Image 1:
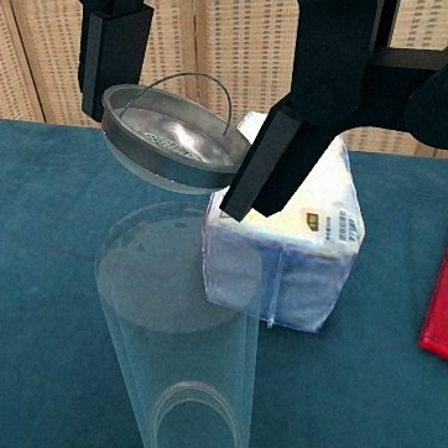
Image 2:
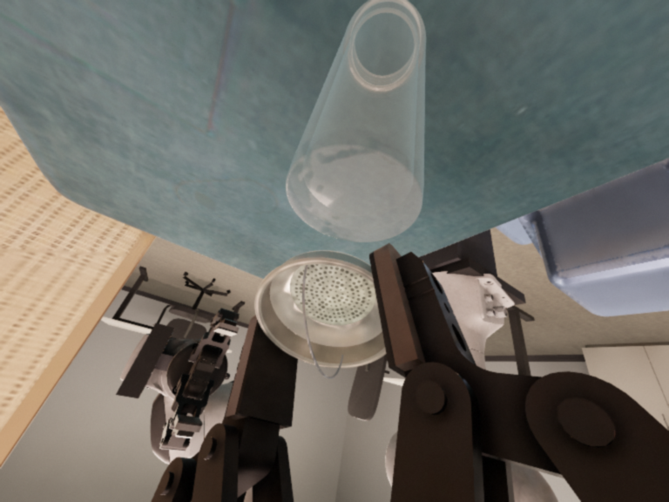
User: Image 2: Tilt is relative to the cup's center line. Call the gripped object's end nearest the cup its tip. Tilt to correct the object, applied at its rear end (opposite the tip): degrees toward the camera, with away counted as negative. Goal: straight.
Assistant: -28°
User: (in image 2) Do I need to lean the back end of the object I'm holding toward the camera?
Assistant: No.
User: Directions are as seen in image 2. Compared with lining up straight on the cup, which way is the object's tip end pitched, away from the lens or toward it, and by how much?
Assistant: Away from the lens, 28°
